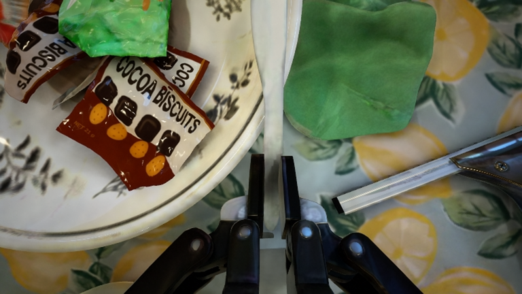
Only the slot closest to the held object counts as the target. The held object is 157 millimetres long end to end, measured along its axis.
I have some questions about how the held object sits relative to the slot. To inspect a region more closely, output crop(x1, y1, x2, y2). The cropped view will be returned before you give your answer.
crop(220, 160, 320, 260)
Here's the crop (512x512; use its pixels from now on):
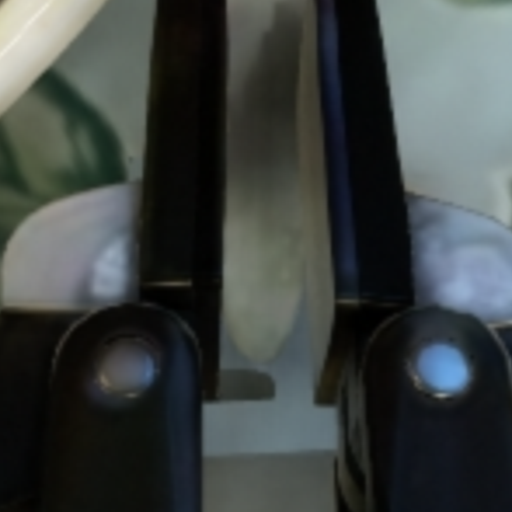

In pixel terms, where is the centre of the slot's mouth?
(214, 385)

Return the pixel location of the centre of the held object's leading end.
(262, 361)

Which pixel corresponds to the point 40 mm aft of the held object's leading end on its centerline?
(262, 83)

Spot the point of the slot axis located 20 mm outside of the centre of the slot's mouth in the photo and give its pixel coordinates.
(199, 273)

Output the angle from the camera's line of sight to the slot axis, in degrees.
38°

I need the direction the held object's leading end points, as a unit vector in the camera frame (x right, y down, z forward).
[0.02, 0.92, 0.38]

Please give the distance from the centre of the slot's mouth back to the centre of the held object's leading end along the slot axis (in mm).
0 mm

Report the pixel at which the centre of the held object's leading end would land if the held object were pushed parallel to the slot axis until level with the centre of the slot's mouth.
(262, 363)

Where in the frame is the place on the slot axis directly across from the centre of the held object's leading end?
(214, 384)

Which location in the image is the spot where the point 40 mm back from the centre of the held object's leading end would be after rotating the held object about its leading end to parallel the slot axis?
(239, 118)

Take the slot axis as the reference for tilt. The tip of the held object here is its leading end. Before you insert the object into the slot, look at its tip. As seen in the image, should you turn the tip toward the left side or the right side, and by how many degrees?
The right side, 5 degrees

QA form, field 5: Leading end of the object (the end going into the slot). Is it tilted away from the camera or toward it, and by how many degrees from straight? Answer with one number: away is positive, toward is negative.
-9°

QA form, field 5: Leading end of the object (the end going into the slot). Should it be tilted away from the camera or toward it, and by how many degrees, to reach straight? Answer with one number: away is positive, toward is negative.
9°

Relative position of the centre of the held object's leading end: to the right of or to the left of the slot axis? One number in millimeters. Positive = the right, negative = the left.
+6

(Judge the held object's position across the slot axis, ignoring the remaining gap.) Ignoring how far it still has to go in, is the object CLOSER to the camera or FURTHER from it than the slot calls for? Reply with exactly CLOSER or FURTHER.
FURTHER
